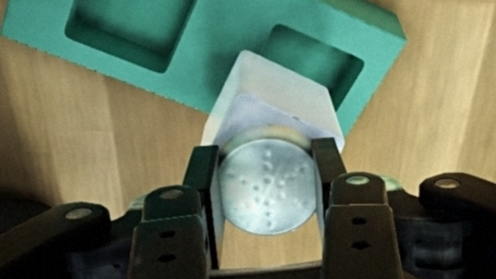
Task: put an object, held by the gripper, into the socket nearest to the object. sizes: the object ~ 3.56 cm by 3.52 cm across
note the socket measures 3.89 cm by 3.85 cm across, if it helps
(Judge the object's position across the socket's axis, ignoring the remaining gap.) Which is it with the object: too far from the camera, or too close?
Too far from the camera, 1.9 mm.
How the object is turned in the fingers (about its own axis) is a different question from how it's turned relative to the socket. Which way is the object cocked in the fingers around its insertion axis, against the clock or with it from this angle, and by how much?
With the clock, 30°
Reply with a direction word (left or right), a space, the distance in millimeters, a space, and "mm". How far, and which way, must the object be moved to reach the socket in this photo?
right 13.2 mm
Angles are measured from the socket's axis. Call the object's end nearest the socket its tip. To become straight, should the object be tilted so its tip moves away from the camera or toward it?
It should be tilted so its tip moves toward the camera.
